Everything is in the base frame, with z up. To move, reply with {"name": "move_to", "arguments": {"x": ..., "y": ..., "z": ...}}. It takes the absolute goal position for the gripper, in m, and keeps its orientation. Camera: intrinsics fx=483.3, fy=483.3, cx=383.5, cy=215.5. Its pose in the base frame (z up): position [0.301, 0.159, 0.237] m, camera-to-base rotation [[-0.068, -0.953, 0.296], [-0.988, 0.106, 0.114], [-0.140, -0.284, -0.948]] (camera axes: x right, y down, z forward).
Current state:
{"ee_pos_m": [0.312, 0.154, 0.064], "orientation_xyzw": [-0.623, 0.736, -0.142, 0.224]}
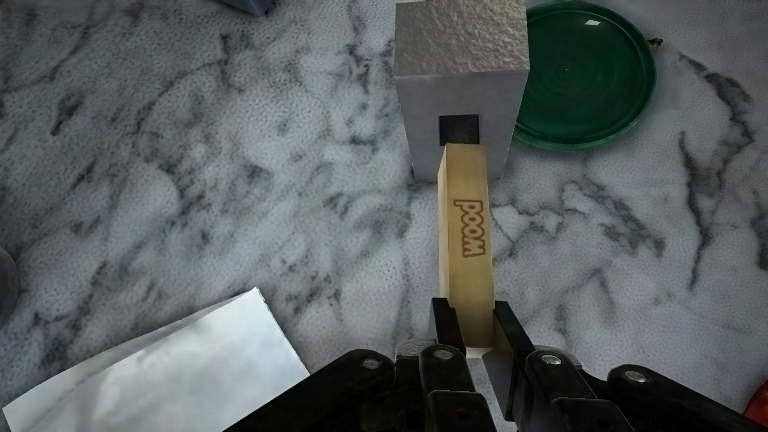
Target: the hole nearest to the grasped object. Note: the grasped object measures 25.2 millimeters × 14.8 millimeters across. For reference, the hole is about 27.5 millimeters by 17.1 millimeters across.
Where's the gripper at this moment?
[0.312, 0.154, 0.064]
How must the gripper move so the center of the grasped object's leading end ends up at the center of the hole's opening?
{"name": "move_to", "arguments": {"x": 0.324, "y": 0.153, "z": 0.065}}
